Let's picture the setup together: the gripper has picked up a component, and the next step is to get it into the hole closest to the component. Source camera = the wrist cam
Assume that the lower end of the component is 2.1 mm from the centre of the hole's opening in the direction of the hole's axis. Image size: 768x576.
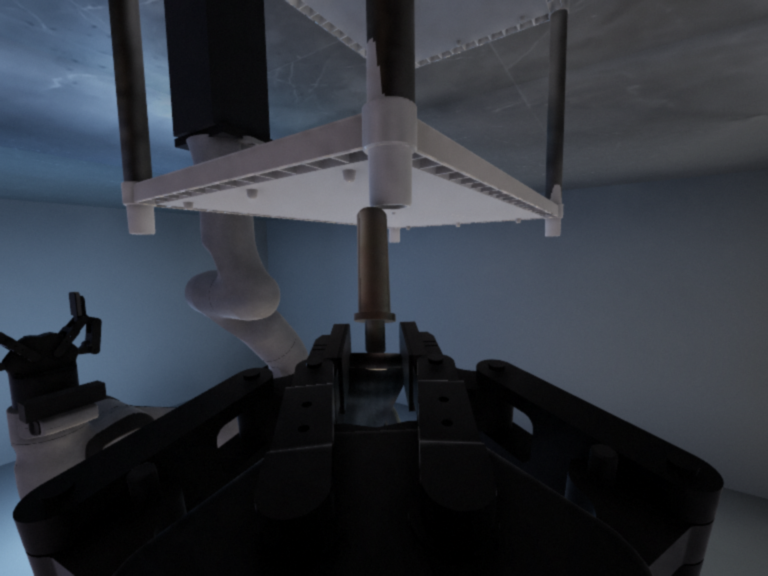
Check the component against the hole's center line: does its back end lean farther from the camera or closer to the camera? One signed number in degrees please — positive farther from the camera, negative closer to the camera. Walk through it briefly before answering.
If it were straight, the component would be seen about 83° from end-on
It's seen about 70° from end-on
Its back end leans 83 - 70 = 13° closer to the camera, so its leading end points farther from the camera
Final answer: -13

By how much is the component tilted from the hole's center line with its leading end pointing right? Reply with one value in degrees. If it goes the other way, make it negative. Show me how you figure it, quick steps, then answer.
Leading end at (371, 210)
50 mm back along its center line: (370, 318)
If it were straight, that would be at (373, 317)
The difference has a component of 2.1 px left
At about 2.17 px/mm, that's 2.1 / 2.17 = 1.0 mm
Its back end leans asin(1.0 / 50) = 1° that way, so its leading end points right
Final answer: 1

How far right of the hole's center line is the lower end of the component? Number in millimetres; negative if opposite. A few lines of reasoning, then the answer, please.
Leading end at (371, 210), hole at (390, 206)
Gap along the axis ≈ 2.1 mm
Pushed straight in, it lands at (371, 205)
Its miss has a component of 19.1 px left
Scale that way ≈ 2.13 px/mm
Offset = 19.1 / 2.13 = 9.0 mm
Final answer: -9.0

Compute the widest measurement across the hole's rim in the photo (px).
32 px

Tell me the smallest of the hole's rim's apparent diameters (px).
4 px

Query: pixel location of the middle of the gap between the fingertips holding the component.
(375, 349)

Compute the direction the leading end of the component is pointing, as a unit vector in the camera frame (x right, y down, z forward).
[0.00, -0.99, 0.13]
